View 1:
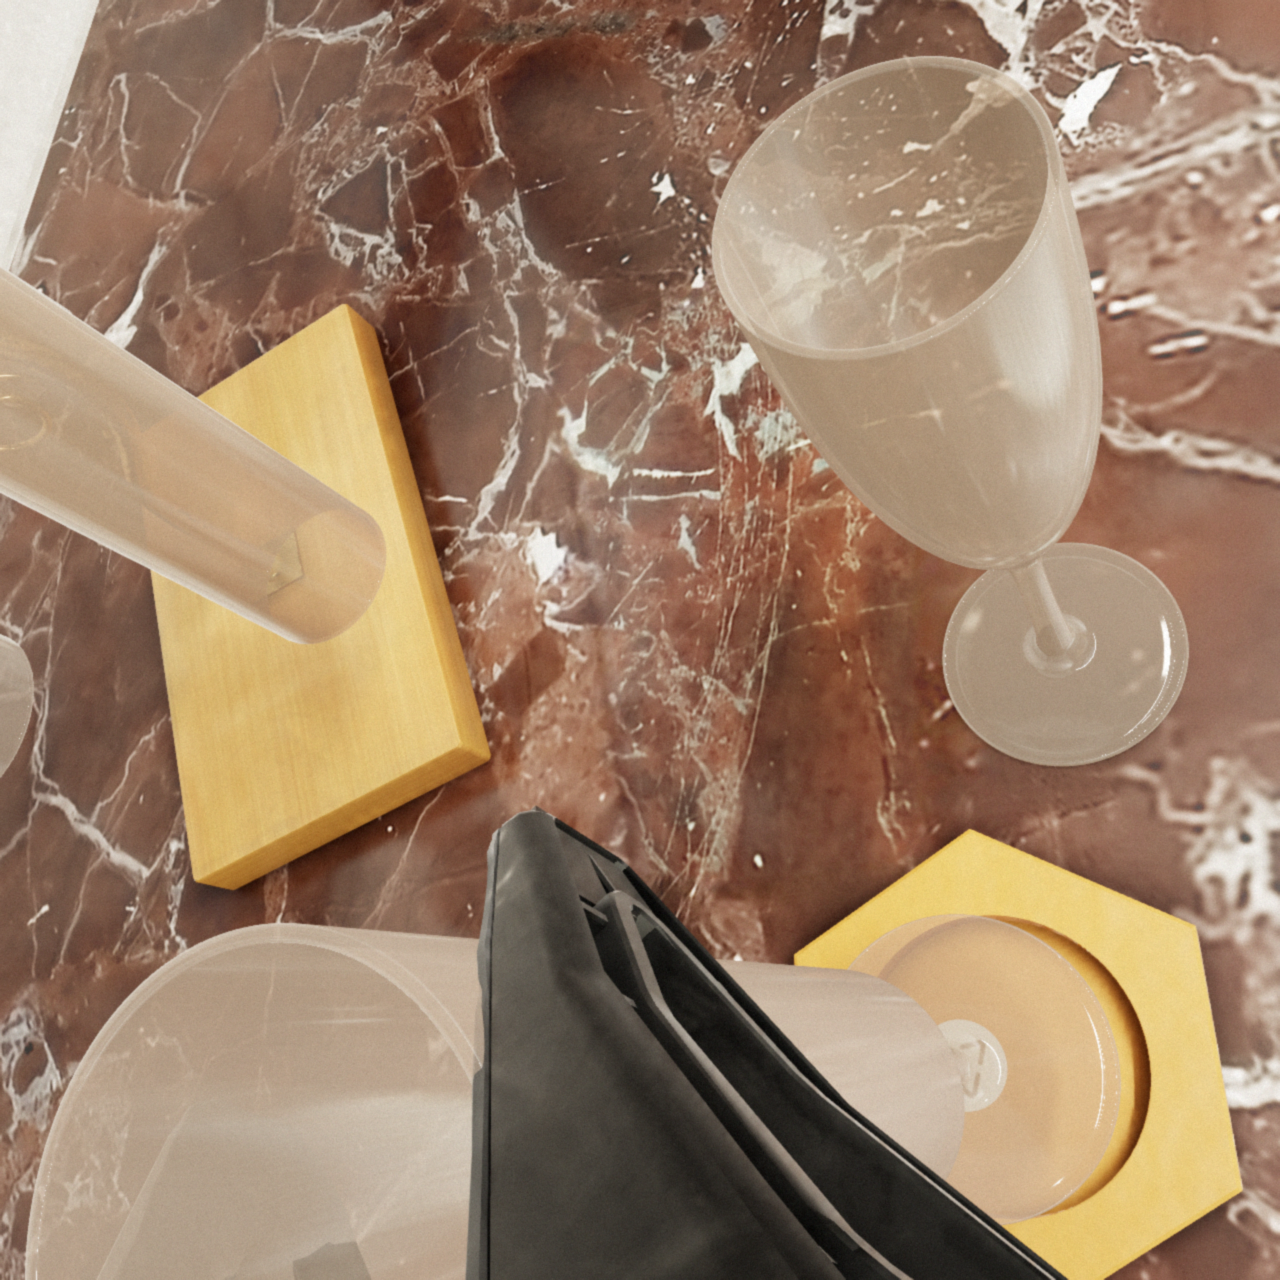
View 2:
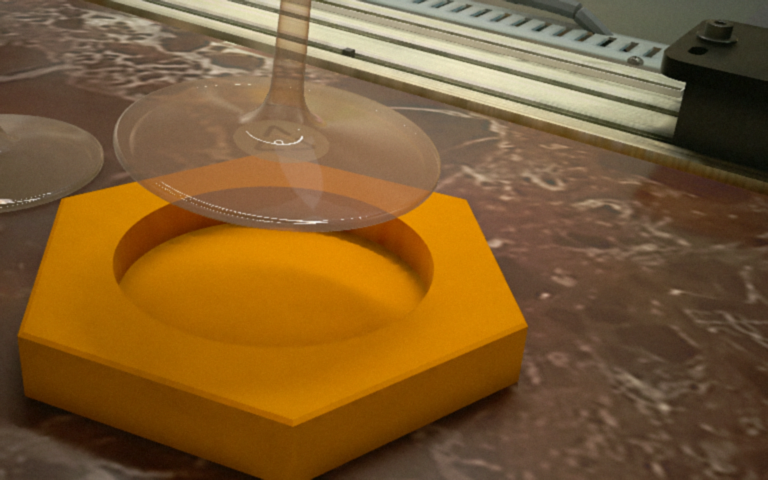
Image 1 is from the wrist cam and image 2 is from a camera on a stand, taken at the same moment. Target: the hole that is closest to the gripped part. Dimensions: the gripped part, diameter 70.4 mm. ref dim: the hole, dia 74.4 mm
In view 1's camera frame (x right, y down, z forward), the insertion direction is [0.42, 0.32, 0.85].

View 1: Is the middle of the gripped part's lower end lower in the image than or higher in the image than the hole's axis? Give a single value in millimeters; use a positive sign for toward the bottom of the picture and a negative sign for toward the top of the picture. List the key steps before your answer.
Leading end at (963, 1064), hole at (995, 1061)
Gap along the axis ≈ 28.7 mm
Pushed straight in, it lands at (985, 1068)
Its miss has a component of 7.2 px toward the bottom of the picture
Scale that way ≈ 4.1 px/mm
Offset = 7.2 / 4.1 = 1.8 mm
Answer: 1.8
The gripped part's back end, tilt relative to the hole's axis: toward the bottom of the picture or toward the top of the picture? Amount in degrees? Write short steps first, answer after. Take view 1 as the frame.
Leading end at (963, 1064)
50 mm back along its center line: (915, 1077)
If it were straight, that would be at (916, 1056)
The difference has a component of 20.8 px toward the bottom of the picture
At about 5.17 px/mm, that's 20.8 / 5.17 = 4.0 mm
Its back end leans asin(4.0 / 50) = 5° that way, so its leading end points toward the top of the picture
Answer: 5 degrees down
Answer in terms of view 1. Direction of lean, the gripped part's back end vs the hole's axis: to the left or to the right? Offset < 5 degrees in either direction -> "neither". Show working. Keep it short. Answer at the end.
Leading end at (963, 1064)
50 mm back along its center line: (915, 1077)
If it were straight, that would be at (916, 1056)
The difference has a component of 2.4 px to the left
At about 4.85 px/mm, that's 2.4 / 4.85 = 0.5 mm
Its back end leans asin(0.5 / 50) = 1° that way, so its leading end points to the right
Answer: neither
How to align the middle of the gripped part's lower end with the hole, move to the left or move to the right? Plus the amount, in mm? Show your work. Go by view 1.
Leading end at (963, 1064), hole at (995, 1061)
Gap along the axis ≈ 28.7 mm
Pushed straight in, it lands at (985, 1068)
Its miss has a component of 10.8 px to the left
Scale that way ≈ 3.93 px/mm
Offset = 10.8 / 3.93 = 2.7 mm
Answer: 2.7 mm right
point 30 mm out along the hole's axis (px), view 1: (973, 1056)
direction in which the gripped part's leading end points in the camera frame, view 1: [0.43, 0.25, 0.87]
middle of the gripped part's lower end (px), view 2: (280, 148)
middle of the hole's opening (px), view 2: (276, 255)
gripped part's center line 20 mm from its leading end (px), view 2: (289, 62)
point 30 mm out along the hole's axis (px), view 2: (279, 137)
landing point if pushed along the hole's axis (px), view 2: (277, 262)
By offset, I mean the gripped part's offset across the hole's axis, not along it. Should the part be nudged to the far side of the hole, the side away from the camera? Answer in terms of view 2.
Yes
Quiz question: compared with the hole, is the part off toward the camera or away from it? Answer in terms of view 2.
Toward it
